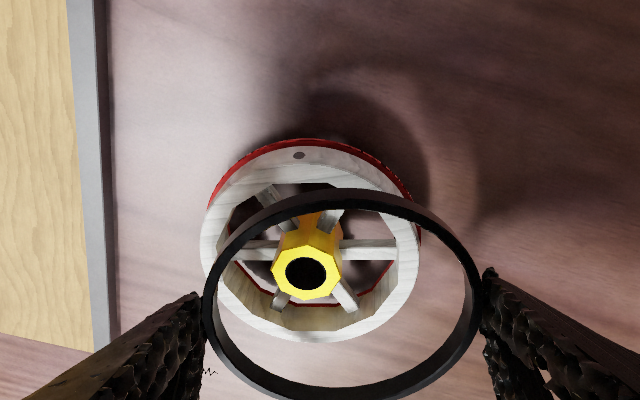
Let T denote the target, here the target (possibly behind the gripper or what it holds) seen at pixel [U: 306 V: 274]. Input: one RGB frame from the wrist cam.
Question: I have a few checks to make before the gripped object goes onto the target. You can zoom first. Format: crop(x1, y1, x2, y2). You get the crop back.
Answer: crop(170, 40, 530, 400)
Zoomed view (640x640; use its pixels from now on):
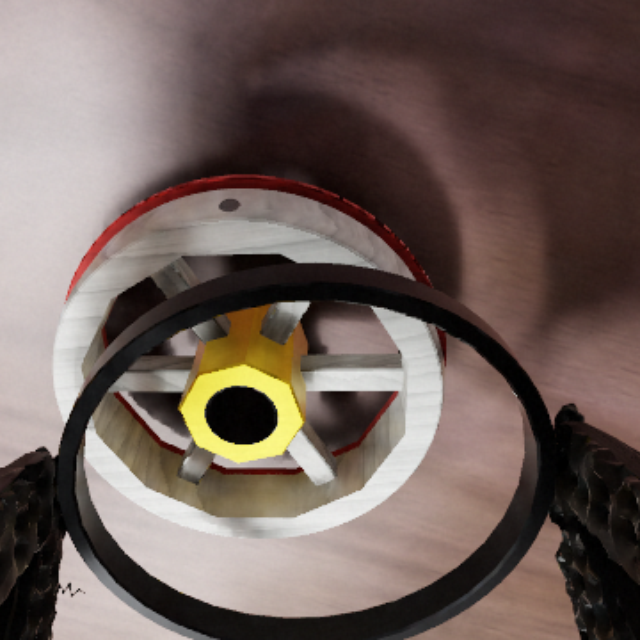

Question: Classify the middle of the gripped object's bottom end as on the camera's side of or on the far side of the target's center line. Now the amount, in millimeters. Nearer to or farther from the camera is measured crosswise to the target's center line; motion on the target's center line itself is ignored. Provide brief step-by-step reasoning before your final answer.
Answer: Leading end at (303, 473), target at (241, 417)
Gap along the axis ≈ 6.6 mm
Pushed straight on, it lands at (304, 445)
Its miss has a component of 21.2 px away from the camera
Scale that way ≈ 4.88 px/mm
Offset = 21.2 / 4.88 = 4.3 mm
Final answer: far side, 4.3 mm

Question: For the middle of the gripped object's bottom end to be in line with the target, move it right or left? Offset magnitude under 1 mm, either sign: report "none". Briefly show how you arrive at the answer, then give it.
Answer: Leading end at (303, 473), target at (241, 417)
Gap along the axis ≈ 6.6 mm
Pushed straight on, it lands at (304, 445)
Its miss has a component of 65.3 px right
Scale that way ≈ 6.2 px/mm
Offset = 65.3 / 6.2 = 10.5 mm
Final answer: left
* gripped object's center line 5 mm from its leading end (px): (305, 498)
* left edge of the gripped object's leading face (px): (67, 462)
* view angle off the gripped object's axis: 44°
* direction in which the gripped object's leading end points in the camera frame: [-0.01, -0.46, 0.89]
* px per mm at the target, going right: 6.2
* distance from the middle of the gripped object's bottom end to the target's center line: 11.4 mm
